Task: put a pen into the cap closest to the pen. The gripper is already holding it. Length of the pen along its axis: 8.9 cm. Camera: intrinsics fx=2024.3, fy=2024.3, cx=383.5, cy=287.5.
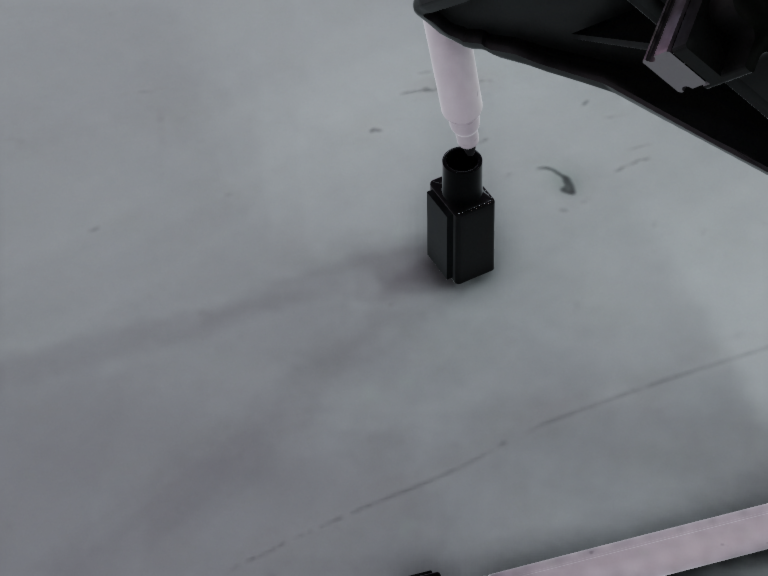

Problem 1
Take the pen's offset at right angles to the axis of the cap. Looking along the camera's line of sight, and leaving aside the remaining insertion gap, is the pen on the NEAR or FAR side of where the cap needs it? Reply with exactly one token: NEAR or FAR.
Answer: NEAR
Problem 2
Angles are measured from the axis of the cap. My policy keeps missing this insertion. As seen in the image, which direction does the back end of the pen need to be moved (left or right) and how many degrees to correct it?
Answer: Right, 6 degrees
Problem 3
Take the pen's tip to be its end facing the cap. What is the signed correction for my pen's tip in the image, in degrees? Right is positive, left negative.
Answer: -6°
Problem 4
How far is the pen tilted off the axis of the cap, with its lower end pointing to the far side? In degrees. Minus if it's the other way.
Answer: 13
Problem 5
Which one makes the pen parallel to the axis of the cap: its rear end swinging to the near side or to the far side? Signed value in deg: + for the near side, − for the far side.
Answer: -13
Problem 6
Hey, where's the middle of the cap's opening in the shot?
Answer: x=462, y=159
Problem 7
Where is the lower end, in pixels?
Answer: x=470, y=153
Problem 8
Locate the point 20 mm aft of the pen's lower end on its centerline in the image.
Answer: x=461, y=102
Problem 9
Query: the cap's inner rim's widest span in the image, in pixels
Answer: 32
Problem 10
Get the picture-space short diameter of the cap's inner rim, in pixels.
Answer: 22
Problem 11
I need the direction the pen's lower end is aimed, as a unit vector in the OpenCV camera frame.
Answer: [0.14, 0.50, 0.86]
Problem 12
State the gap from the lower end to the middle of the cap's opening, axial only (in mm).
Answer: 3.4
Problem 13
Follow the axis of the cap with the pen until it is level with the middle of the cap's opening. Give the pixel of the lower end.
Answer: x=470, y=164
